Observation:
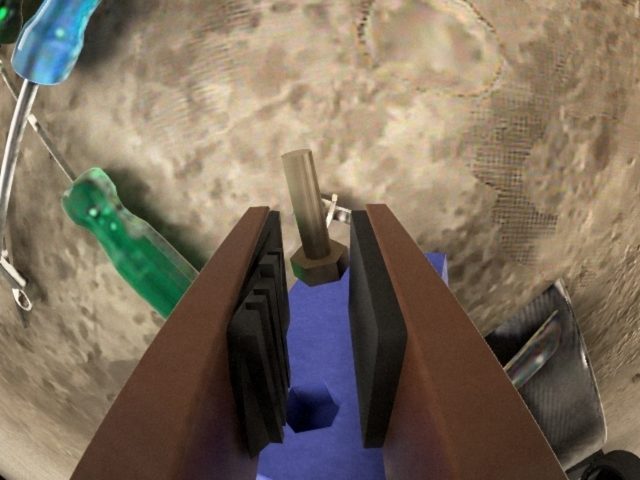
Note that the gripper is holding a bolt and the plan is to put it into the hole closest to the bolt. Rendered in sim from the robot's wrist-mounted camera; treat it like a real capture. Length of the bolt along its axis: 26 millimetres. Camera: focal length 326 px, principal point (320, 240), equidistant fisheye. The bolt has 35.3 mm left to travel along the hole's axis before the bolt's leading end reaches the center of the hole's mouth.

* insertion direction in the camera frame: [0.28, 0.85, 0.45]
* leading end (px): (322, 270)
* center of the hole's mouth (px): (310, 405)
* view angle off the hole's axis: 37°
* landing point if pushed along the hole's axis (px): (356, 369)
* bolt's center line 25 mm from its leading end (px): (296, 158)

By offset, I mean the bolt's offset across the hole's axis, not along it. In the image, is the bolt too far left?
No
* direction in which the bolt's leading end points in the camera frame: [0.19, 0.87, 0.46]

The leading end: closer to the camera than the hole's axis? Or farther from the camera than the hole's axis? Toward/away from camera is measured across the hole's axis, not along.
farther

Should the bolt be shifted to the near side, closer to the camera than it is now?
Yes
